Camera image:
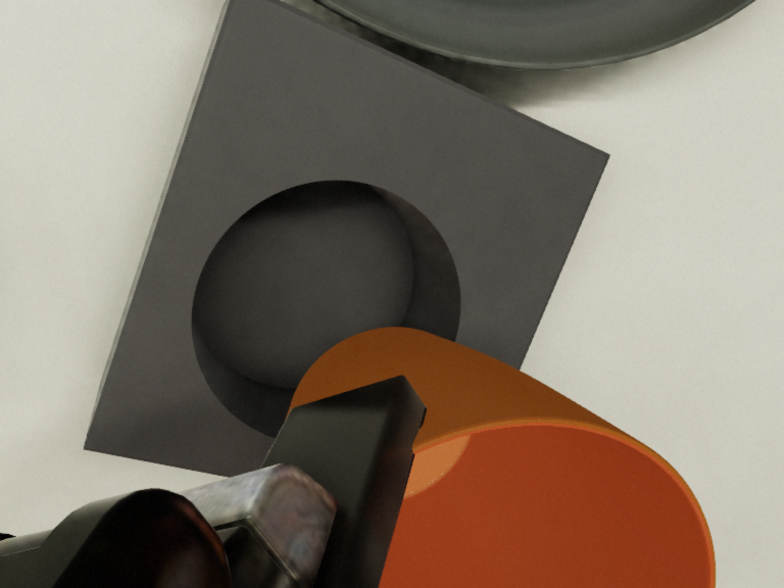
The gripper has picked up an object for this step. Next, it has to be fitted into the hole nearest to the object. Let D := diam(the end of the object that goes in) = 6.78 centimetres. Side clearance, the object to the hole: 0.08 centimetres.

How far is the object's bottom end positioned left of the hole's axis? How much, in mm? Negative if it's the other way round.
-12.4
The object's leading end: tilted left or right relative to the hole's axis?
right
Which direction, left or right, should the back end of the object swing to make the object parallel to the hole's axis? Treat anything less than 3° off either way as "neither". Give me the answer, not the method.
right
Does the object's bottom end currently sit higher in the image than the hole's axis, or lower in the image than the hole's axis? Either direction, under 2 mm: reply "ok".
lower
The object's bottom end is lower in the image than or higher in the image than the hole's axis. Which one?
lower
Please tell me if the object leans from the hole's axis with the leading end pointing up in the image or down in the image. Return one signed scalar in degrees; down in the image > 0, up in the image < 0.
-1
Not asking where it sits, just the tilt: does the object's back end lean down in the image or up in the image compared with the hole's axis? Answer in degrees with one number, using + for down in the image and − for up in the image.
1
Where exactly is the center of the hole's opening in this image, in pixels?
(333, 318)
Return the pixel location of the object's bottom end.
(385, 418)
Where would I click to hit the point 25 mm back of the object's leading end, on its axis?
(409, 467)
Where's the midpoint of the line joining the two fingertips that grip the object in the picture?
(481, 535)
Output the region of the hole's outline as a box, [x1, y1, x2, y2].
[191, 181, 460, 444]
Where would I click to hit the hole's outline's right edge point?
(461, 307)
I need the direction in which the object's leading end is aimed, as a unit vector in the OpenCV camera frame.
[-0.22, -0.28, 0.93]
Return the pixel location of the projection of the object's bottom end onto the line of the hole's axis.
(337, 323)
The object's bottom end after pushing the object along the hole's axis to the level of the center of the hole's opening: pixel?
(381, 412)
